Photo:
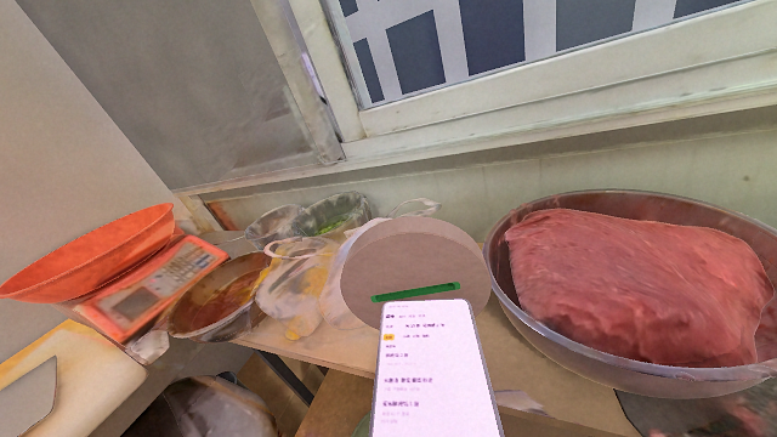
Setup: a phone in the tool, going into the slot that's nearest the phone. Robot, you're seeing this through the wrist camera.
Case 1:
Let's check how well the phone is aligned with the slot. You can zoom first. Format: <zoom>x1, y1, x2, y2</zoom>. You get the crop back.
<zoom>330, 207, 560, 437</zoom>
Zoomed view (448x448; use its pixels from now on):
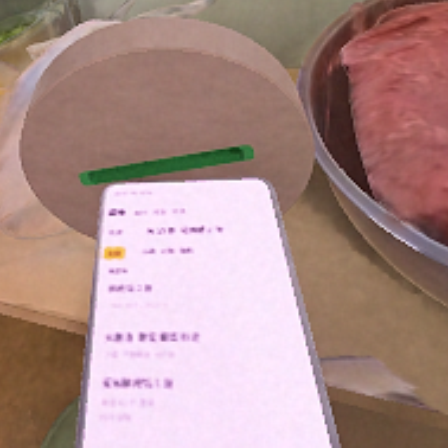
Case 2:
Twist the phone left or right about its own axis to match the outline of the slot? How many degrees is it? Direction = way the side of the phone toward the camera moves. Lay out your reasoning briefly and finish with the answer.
Across its leading end, its midline runs from (109, 185) to (263, 179)
Matched to the slot, that would run from (112, 194) to (262, 170)
So it's rolled about 10° right
So: 10 degrees left
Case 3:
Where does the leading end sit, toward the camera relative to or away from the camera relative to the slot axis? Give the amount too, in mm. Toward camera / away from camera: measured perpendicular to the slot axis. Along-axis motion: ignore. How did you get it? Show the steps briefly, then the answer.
Leading end at (185, 182), slot at (163, 166)
Gap along the axis ≈ 17.8 mm
Pushed straight in, it lands at (183, 153)
Its miss has a component of 12.6 px toward the camera
Scale that way ≈ 1.44 px/mm
Offset = 12.6 / 1.44 = 8.8 mm
So: 8.8 mm toward
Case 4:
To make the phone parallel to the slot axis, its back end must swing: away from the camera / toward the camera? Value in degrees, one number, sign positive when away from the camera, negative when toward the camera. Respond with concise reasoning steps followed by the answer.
If it were straight, the phone would be seen about 50° from end-on
It's seen about 48° from end-on
Its back end leans 50 - 48 = 2° toward the camera, so its leading end points away from the camera
So: 2
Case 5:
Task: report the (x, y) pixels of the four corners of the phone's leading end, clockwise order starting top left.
(108, 180), (263, 174), (263, 184), (110, 190)
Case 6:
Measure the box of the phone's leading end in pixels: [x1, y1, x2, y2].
[108, 174, 263, 190]
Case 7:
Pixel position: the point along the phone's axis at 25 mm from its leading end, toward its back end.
(188, 230)
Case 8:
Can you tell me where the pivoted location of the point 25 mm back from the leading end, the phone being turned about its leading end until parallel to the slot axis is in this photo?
(188, 231)
